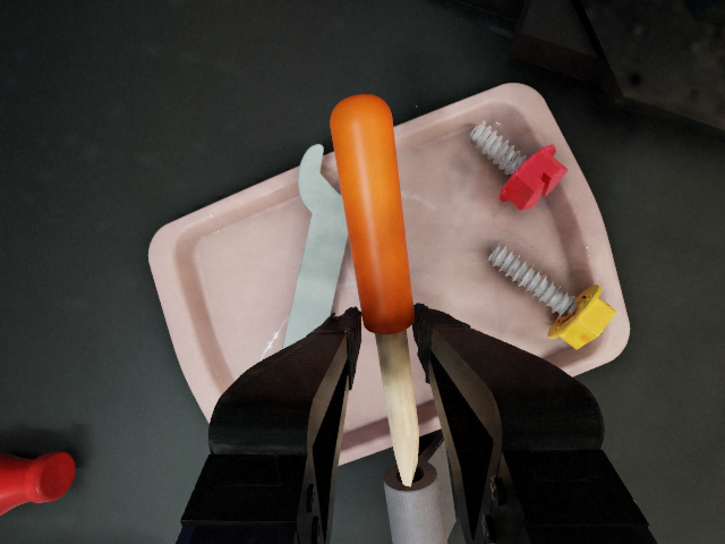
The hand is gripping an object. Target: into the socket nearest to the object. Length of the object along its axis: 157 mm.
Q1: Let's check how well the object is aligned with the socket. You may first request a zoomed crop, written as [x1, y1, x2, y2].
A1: [330, 350, 490, 510]
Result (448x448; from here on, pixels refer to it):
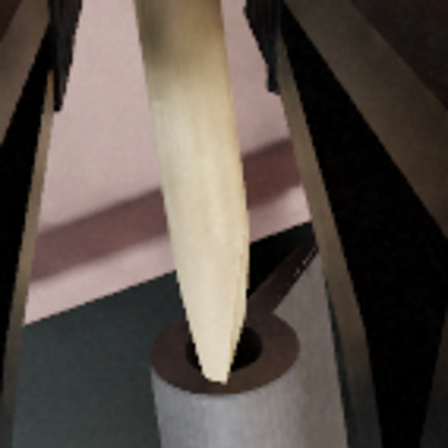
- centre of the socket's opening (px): (224, 348)
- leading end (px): (225, 348)
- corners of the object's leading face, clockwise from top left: (223, 313), (246, 317), (227, 385), (203, 380)
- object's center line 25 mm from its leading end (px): (208, 226)
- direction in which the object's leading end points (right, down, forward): [0.15, 0.93, 0.34]
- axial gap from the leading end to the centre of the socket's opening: 3.4 mm
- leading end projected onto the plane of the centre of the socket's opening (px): (228, 368)
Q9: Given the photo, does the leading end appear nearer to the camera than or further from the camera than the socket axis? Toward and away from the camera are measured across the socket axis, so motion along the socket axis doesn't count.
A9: nearer
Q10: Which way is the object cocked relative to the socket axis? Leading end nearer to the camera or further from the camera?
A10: further
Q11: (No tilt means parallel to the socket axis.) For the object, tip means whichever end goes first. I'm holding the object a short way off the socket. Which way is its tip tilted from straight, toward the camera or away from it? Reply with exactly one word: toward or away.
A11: away
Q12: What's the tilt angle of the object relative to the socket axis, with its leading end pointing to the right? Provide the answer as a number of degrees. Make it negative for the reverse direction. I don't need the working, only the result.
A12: 0
